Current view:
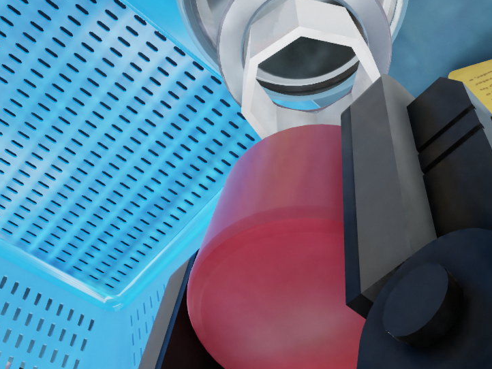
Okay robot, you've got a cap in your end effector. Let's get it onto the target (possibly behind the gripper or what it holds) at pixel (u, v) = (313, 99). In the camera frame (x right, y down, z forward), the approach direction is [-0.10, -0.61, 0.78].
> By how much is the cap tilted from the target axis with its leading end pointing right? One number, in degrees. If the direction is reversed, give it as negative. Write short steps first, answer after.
Leading end at (324, 220)
20 mm back along its center line: (313, 319)
If it were straight, that would be at (339, 320)
The difference has a component of 26.0 px left
At about 8.72 px/mm, that's 26.0 / 8.72 = 3.0 mm
Its back end leans asin(3.0 / 20) = 9° that way, so its leading end points right
Answer: +9

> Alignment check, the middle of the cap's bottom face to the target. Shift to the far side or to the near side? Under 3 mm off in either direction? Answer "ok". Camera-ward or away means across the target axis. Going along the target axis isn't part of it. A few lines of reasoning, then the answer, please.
Leading end at (324, 220), target at (313, 99)
Gap along the axis ≈ 25.6 mm
Pushed straight on, it lands at (312, 137)
Its miss has a component of 37.1 px to the far side
Scale that way ≈ 5.41 px/mm
Offset = 37.1 / 5.41 = 6.9 mm
Answer: Near side

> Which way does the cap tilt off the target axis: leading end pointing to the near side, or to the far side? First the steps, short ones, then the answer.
Leading end at (324, 220)
20 mm back along its center line: (313, 319)
If it were straight, that would be at (339, 320)
The difference has a component of 3.3 px to the near side
At about 6.26 px/mm, that's 3.3 / 6.26 = 0.5 mm
Its back end leans asin(0.5 / 20) = 1° that way, so its leading end points to the far side
Answer: Far side

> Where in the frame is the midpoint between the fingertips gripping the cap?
(323, 248)

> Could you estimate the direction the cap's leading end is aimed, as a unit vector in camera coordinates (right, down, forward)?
[0.05, -0.61, 0.79]

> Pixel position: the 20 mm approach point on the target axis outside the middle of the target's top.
(323, 157)

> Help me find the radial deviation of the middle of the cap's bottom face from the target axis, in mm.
7.0
